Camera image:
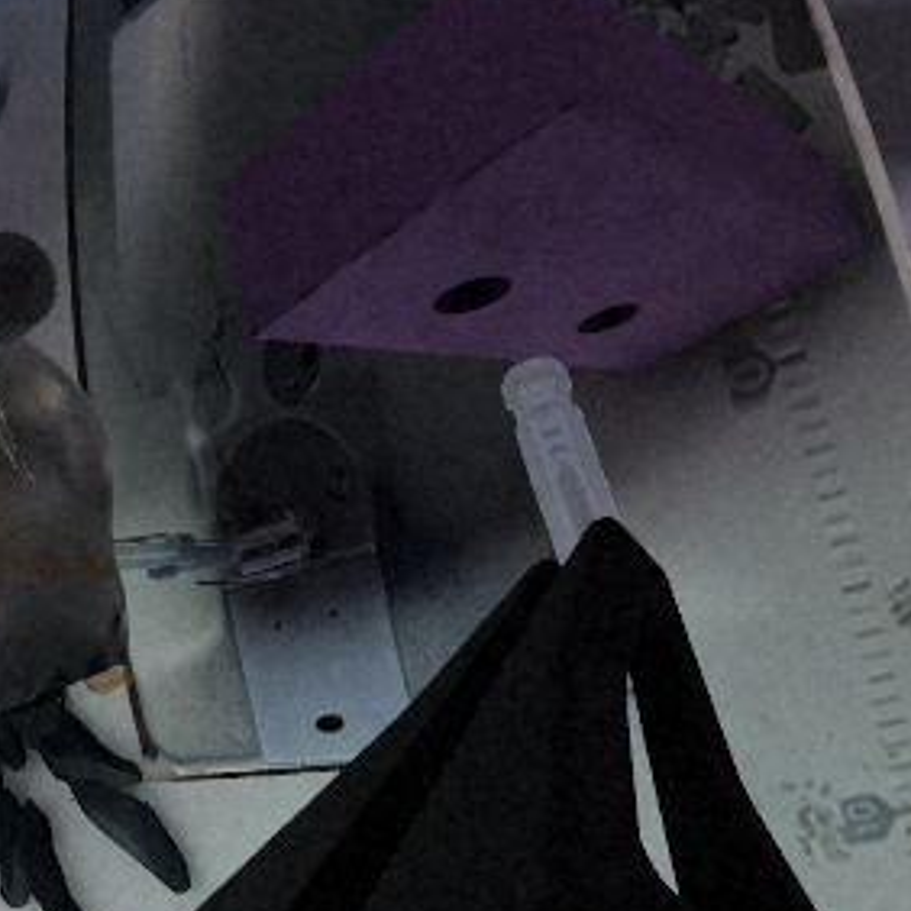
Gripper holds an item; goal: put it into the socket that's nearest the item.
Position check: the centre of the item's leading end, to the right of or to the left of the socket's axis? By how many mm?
4.6 mm right
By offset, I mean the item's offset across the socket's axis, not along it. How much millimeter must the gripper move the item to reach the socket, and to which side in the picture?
4.6 mm to the left
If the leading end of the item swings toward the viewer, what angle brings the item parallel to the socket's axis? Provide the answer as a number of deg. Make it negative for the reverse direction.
0
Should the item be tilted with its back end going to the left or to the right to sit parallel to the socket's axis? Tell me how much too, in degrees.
0°
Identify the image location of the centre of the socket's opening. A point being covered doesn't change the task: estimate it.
(472, 295)
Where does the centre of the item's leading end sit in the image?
(529, 367)
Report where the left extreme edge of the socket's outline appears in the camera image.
(433, 309)
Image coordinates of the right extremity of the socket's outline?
(511, 282)
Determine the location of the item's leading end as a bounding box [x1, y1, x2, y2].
[498, 353, 559, 380]
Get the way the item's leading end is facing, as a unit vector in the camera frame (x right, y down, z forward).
[-0.34, -0.91, 0.22]
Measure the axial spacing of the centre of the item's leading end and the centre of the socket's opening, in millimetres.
12.7
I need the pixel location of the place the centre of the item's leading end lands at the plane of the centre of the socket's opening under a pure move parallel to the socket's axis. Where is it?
(503, 290)
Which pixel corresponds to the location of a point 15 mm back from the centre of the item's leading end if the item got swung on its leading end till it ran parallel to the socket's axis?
(562, 462)
